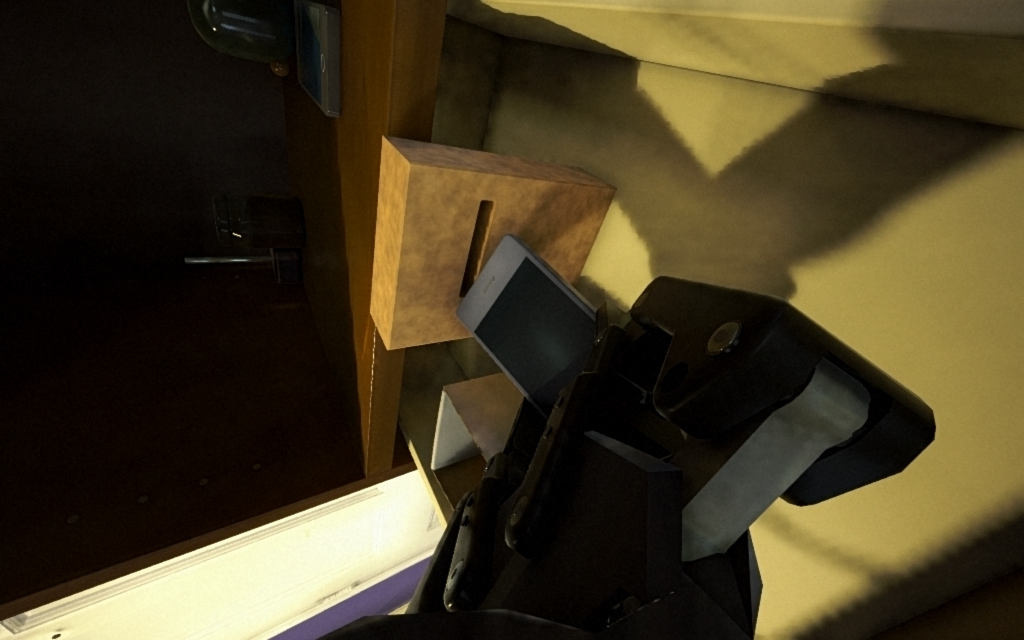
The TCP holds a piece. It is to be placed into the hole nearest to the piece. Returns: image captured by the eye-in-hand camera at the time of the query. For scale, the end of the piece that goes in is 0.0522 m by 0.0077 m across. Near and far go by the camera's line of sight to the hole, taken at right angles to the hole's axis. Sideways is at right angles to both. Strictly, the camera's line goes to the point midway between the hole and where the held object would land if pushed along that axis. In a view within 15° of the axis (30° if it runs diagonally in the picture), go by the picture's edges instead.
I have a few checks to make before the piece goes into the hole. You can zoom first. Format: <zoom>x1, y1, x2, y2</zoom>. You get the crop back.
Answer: <zoom>360, 130, 670, 440</zoom>
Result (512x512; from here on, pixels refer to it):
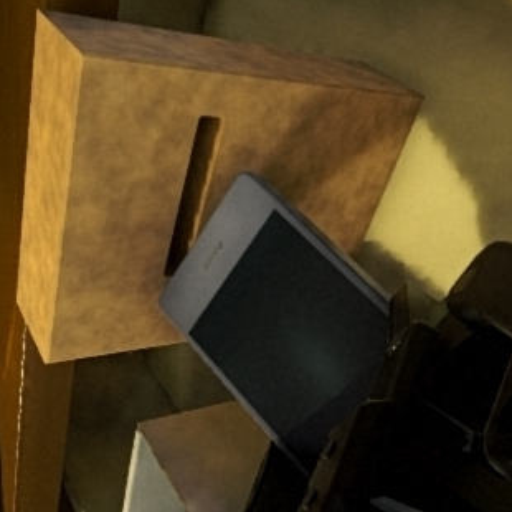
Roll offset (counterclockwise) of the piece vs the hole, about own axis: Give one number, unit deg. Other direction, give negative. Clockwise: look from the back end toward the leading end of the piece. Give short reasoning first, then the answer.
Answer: Across its leading end, its midline runs from (161,299) to (248,169)
Matched to the hole, that would run from (178,295) to (231,169)
So it's rolled about 17° clockwise
So: -17
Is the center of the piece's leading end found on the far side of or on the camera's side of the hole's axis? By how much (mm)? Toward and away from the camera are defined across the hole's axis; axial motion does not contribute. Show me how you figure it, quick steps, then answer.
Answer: Leading end at (202,237), hole at (192,202)
Gap along the axis ≈ 5.5 mm
Pushed straight in, it lands at (194,228)
Its miss has a component of 20.7 px away from the camera
Scale that way ≈ 2.52 px/mm
Offset = 20.7 / 2.52 = 8.2 mm
So: 8.2 mm to the far side
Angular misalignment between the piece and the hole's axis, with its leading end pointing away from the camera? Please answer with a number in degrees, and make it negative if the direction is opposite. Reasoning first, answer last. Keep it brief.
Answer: If it were straight, the piece would be seen about 44° from end-on
It's seen about 61° from end-on
Its back end leans 61 - 44 = 17° away from the camera, so its leading end points towards the camera
So: -17
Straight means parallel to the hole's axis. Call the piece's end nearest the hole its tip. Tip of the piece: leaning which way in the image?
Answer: Left
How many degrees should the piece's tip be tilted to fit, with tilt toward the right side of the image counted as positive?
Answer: 2°
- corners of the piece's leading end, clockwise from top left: (241,167), (255,170), (169,298), (153,300)
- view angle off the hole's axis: 41 deg
